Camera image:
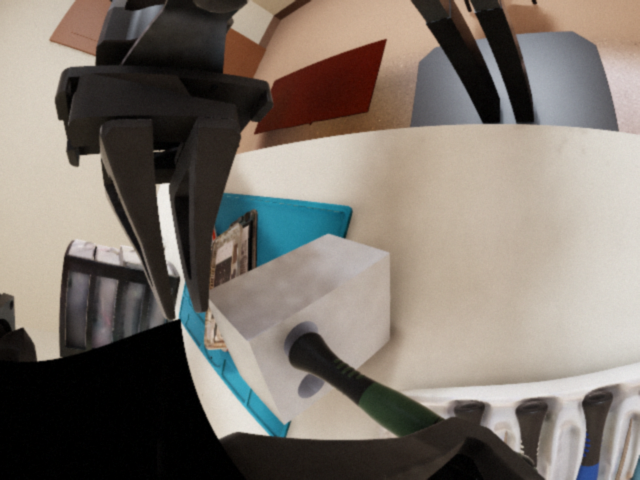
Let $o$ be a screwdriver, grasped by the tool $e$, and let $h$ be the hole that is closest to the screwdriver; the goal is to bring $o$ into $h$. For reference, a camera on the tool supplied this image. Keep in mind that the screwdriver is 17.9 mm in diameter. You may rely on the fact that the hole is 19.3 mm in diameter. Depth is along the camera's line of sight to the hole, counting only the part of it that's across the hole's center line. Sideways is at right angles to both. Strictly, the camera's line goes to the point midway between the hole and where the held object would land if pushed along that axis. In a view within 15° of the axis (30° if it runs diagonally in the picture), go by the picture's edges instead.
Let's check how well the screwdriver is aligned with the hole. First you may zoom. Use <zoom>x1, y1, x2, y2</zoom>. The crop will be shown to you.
<zoom>200, 250, 430, 480</zoom>
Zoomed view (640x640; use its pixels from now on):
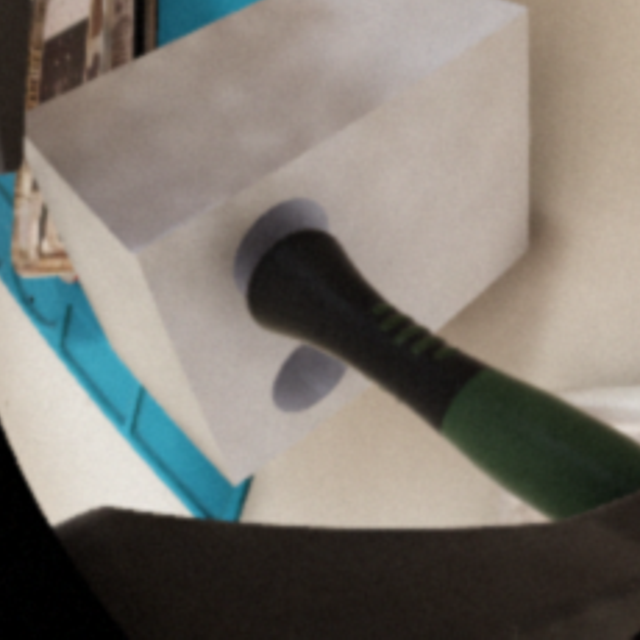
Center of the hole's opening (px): (283, 251)
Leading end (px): (285, 273)
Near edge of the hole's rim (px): (250, 226)
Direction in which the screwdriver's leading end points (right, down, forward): [-0.66, -0.22, 0.72]
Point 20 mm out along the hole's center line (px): (369, 315)
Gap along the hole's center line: 4.4 mm
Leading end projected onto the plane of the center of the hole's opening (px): (268, 259)

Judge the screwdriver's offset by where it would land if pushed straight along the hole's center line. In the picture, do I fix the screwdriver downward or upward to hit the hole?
Fix it upward in the picture.

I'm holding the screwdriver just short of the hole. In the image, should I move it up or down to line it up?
up

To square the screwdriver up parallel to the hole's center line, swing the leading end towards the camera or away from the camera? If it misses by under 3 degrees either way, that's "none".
none

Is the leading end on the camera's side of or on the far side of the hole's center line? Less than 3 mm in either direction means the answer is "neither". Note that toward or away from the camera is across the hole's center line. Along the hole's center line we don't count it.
neither

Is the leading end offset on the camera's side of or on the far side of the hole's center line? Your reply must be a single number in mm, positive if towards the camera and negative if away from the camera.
1.6

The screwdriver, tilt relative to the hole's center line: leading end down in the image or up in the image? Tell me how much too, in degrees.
1 degree down
